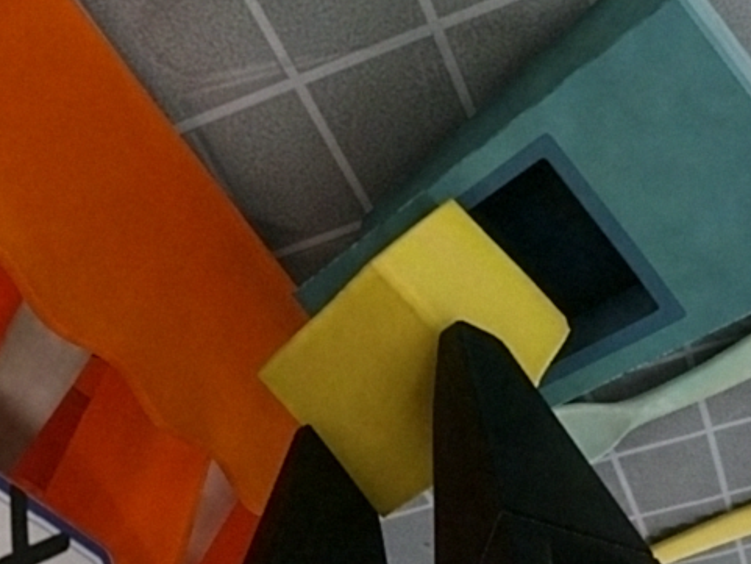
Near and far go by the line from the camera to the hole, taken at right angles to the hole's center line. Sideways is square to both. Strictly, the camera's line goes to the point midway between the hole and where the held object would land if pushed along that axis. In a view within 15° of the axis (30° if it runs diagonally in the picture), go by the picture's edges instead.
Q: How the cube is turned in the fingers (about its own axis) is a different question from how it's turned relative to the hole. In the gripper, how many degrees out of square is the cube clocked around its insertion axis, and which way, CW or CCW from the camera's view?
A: 4° CCW
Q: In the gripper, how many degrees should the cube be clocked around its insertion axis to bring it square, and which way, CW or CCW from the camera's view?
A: 4° CW
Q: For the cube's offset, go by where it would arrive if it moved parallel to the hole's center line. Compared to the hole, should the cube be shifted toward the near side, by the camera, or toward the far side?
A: Toward the near side, 14.1 mm.
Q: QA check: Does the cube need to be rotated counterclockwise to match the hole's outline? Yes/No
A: No
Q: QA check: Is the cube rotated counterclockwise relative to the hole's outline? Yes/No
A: Yes
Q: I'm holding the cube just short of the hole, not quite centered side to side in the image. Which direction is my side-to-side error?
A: Leftward.
